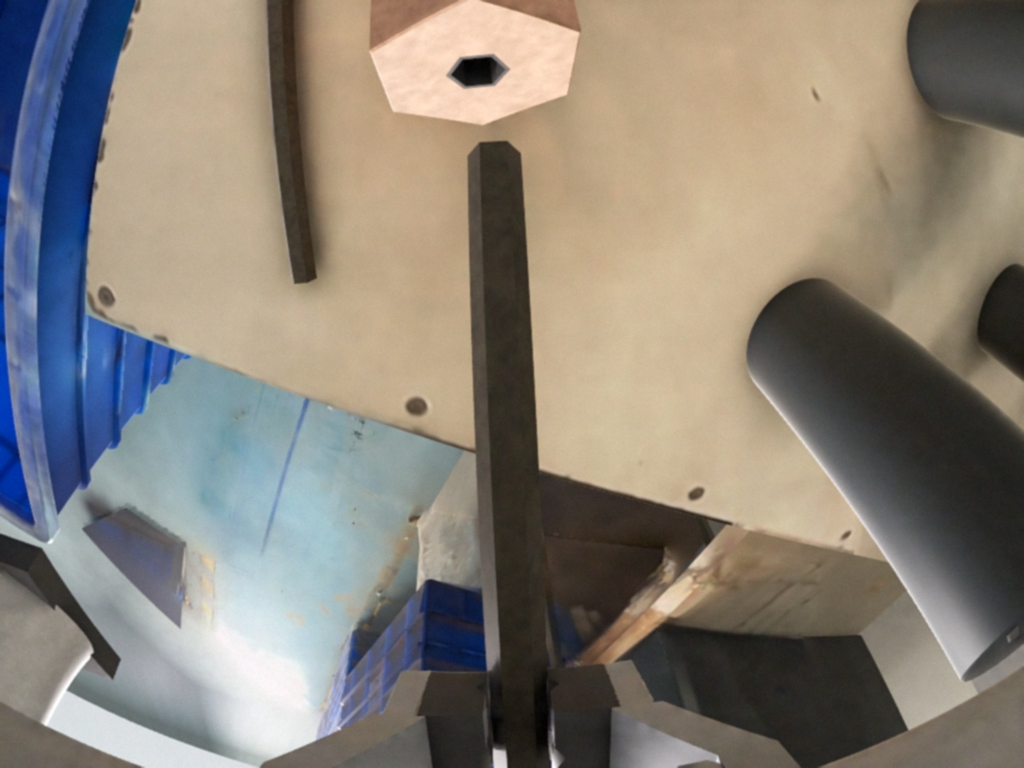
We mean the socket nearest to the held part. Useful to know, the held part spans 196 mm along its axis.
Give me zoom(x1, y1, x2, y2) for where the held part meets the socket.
zoom(300, 0, 670, 370)
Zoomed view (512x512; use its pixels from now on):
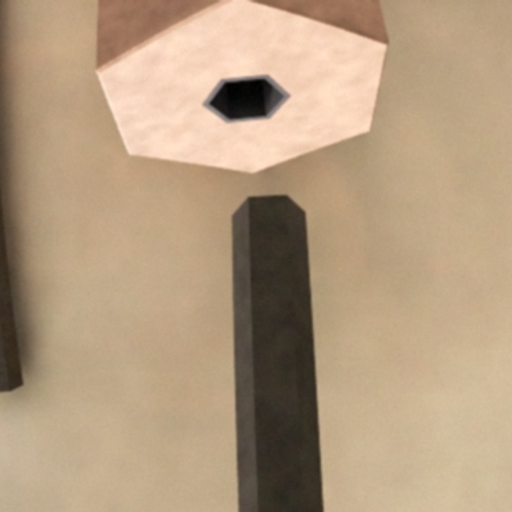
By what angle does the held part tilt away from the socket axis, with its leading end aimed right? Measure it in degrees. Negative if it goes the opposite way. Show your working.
Leading end at [268, 213]
30 mm back along its center line: [277, 417]
If it were straight, that would be at [291, 423]
The difference has a component of 13.8 px left
At about 7.98 px/mm, that's 13.8 / 7.98 = 1.7 mm
Its back end leans asin(1.7 / 30) = 3° that way, so its leading end points right
Answer: 3
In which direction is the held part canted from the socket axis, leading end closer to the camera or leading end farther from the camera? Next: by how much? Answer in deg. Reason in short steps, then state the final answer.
If it were straight, the held part would be seen about 63° from end-on
It's seen about 56° from end-on
Its back end leans 63 - 56 = 7° closer to the camera, so its leading end points farther from the camera
Answer: 7° farther
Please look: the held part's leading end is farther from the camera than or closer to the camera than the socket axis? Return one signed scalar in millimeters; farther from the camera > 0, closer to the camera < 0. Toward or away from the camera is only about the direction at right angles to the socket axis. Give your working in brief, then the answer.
Leading end at [268, 213], socket at [246, 99]
Gap along the axis ≈ 23.9 mm
Pushed straight in, it lands at [254, 81]
Its miss has a component of 17.4 px closer to the camera
Scale that way ≈ 3.72 px/mm
Offset = 17.4 / 3.72 = 4.7 mm
Answer: -4.7
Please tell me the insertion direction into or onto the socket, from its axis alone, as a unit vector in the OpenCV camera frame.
[-0.10, -0.99, 0.02]
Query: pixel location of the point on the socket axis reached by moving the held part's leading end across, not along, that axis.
[260, 229]
